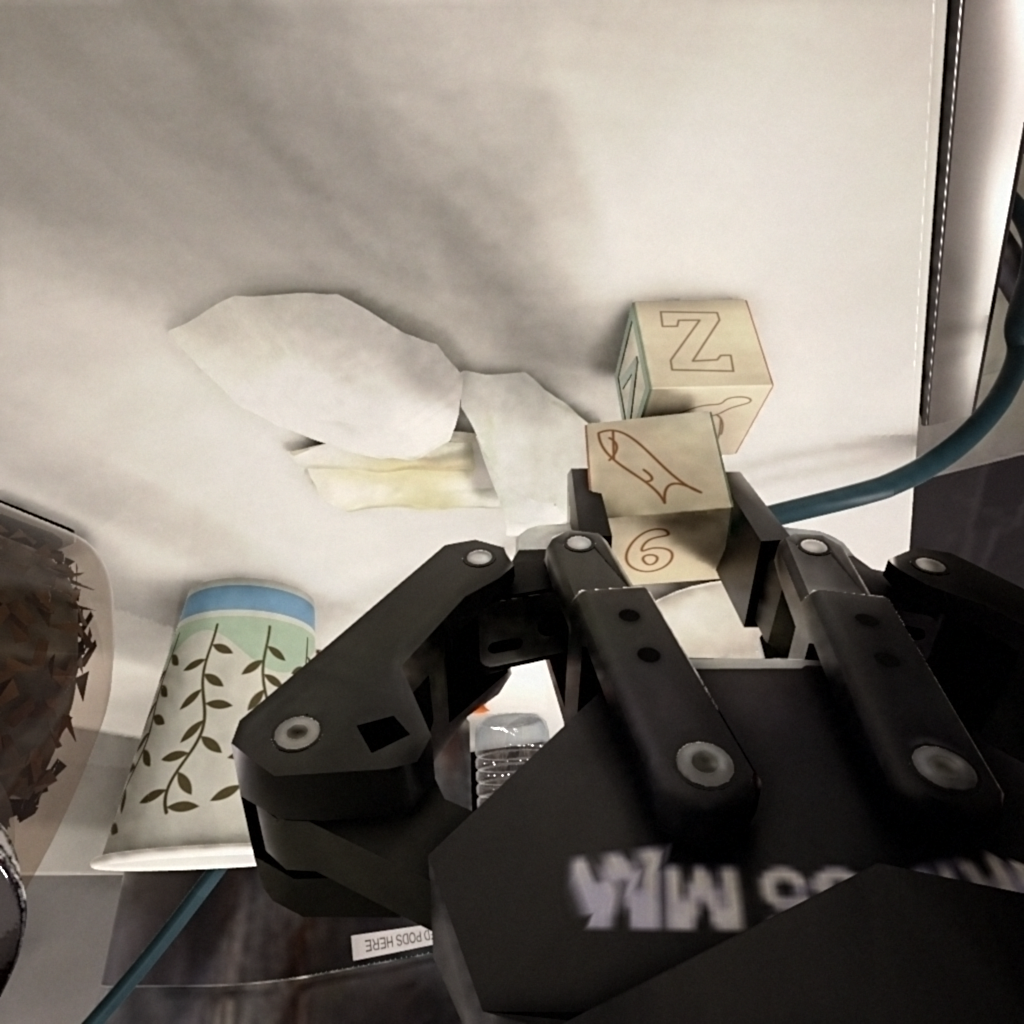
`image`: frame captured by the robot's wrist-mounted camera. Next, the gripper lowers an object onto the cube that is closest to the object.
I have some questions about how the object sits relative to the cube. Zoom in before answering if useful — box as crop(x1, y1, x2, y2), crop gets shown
crop(490, 270, 870, 650)
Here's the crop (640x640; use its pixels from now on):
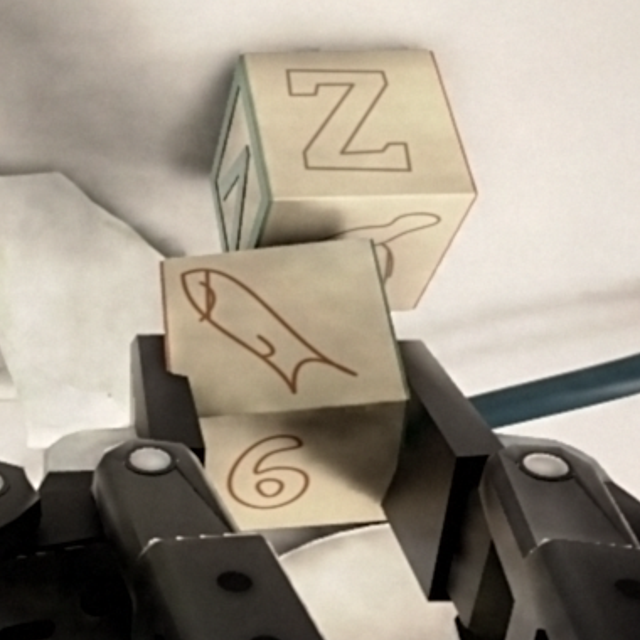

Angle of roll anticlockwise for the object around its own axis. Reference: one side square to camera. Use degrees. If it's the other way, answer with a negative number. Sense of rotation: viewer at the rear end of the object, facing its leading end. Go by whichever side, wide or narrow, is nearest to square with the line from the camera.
-5

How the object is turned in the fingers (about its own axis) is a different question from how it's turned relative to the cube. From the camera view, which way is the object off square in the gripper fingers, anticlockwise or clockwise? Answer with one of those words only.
anticlockwise

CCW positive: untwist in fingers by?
-10°

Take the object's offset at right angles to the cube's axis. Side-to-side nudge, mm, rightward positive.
13.7 mm

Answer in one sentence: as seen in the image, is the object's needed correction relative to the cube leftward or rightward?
Its needed correction is rightward.

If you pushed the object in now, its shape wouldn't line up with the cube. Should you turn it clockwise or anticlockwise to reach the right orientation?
Turn it clockwise.

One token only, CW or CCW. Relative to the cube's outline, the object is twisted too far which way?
CCW

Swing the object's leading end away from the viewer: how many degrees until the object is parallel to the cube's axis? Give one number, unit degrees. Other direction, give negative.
-9

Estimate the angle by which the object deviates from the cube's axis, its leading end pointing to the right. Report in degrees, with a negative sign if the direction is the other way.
1

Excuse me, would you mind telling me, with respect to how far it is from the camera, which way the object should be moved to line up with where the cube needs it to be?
Nearer the camera
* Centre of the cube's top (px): (347, 260)
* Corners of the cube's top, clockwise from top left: (268, 199), (481, 194), (414, 312), (231, 318)
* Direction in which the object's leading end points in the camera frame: [0.02, -0.80, 0.61]

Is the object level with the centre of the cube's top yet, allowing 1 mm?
No
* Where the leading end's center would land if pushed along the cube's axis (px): (259, 283)
